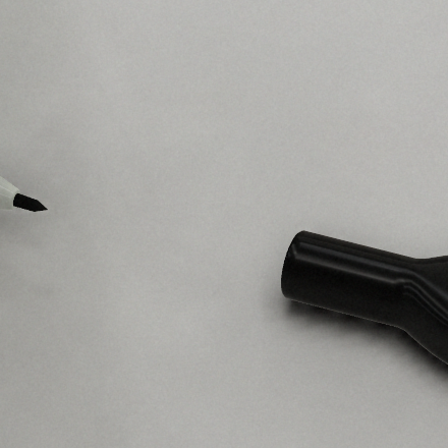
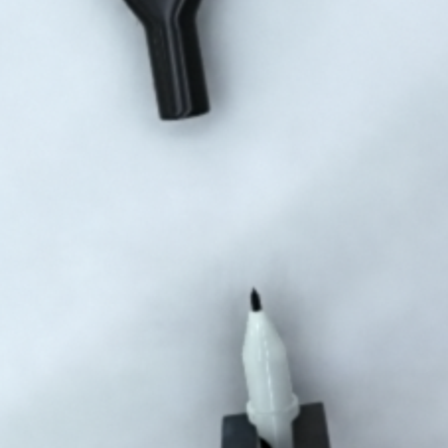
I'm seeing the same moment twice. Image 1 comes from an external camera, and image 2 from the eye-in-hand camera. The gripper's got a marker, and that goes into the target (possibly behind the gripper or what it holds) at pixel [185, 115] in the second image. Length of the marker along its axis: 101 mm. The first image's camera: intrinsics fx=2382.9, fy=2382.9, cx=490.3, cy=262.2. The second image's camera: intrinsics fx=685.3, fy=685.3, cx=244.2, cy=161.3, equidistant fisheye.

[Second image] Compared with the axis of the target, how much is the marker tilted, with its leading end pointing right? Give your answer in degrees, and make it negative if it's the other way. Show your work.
Leading end at (253, 286)
30 mm back along its center line: (275, 419)
If it were straight, that would be at (274, 414)
The difference has a component of 0.4 px left
At about 4.8 px/mm, that's 0.4 / 4.8 = 0.1 mm
Its tail end leans asin(0.1 / 30) = 0° that way
Final answer: 0
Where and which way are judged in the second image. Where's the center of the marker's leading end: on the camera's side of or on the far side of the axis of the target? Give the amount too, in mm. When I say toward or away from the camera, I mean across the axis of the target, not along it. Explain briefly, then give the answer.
The second image: leading end at (253, 286), target at (185, 115)
The first image: leading end at (48, 209), target at (293, 264)
Let g be the gap along the axis, d the offset away from the second image's camera, and s the offset to the right in the second image
s ≈ 7.3 mm
In the second image it looks 34.5 mm out along the axis: 0.99 g - 0.14 d = 34.5
In the first image it looks 1.0 mm across the axis (down is positive): 0.63 d + 0.78 s = 1.0
Solving: g = 33.8 mm, d = -7.5 mm
Final answer: 7.5 mm to the camera's side
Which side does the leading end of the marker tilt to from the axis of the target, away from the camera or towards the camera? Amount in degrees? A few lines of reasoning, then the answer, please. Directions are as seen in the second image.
Leading end at (253, 286)
30 mm back along its center line: (275, 419)
If it were straight, that would be at (274, 414)
The difference has a component of 6.4 px towards the camera
At about 2.62 px/mm, that's 6.4 / 2.62 = 2.4 mm
Its tail end leans asin(2.4 / 30) = 5° that way, so its leading end points away from the camera
Final answer: 5 degrees away
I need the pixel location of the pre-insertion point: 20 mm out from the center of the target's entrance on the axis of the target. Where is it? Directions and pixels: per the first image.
(164, 231)
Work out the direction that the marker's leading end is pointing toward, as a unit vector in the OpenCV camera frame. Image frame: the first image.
[0.95, 0.29, -0.15]
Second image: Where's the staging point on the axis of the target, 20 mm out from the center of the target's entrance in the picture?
(202, 214)
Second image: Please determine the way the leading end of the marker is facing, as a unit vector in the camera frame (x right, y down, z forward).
[-0.16, -0.98, -0.14]
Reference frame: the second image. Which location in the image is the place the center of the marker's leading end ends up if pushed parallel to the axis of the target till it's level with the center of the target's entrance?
(225, 114)
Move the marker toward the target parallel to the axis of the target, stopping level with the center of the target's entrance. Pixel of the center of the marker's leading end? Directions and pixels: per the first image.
(270, 265)
